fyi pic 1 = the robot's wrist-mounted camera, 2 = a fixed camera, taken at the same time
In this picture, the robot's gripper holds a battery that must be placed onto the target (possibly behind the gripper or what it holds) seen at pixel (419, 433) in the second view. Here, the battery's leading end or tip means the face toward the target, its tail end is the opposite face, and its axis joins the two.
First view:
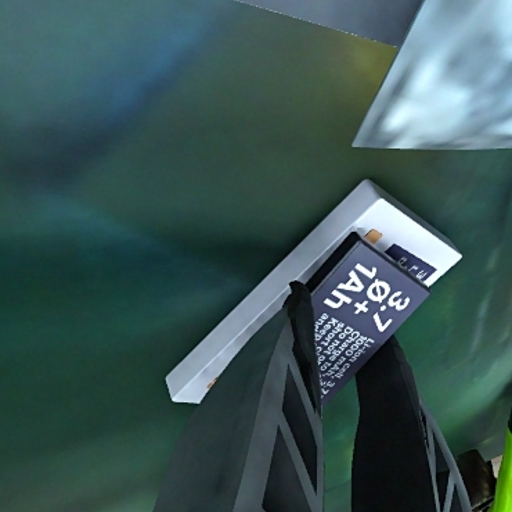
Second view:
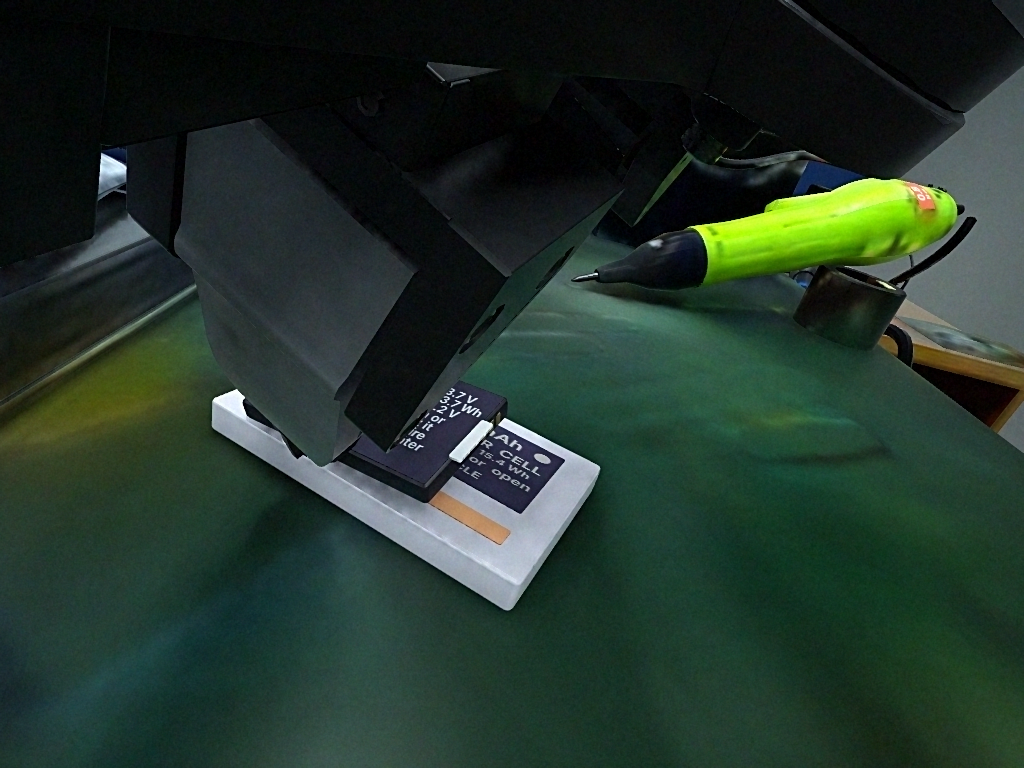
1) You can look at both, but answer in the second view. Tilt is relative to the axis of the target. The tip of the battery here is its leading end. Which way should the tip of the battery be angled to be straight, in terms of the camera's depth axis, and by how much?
Toward the camera, 9°

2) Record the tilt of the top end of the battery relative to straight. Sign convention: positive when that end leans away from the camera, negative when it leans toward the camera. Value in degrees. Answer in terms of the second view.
-9°

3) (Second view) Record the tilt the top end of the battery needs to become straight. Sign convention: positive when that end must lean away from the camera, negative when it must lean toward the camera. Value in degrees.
9°

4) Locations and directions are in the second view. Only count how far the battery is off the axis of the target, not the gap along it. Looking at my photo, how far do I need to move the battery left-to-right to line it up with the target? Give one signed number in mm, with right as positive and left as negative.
+10.3 mm

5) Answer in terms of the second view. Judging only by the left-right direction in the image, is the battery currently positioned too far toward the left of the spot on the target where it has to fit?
Yes

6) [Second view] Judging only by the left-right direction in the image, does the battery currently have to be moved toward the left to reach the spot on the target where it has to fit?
No

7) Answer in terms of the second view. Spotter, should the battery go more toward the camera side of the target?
No

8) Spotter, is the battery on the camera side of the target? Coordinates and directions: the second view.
Yes

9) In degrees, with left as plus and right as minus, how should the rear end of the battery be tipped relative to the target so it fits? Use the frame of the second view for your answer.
-14°

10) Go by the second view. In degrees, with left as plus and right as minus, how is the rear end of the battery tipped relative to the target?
+14°
